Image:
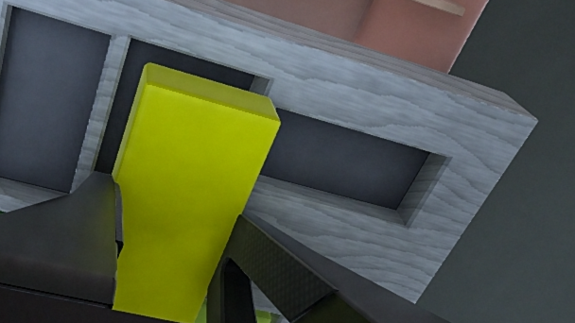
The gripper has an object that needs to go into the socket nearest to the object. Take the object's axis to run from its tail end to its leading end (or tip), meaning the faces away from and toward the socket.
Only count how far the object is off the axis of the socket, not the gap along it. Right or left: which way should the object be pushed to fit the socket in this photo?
It should be pushed to the left.
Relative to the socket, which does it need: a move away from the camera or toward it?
toward
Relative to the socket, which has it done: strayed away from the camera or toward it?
away
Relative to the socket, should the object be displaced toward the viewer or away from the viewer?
Toward the viewer
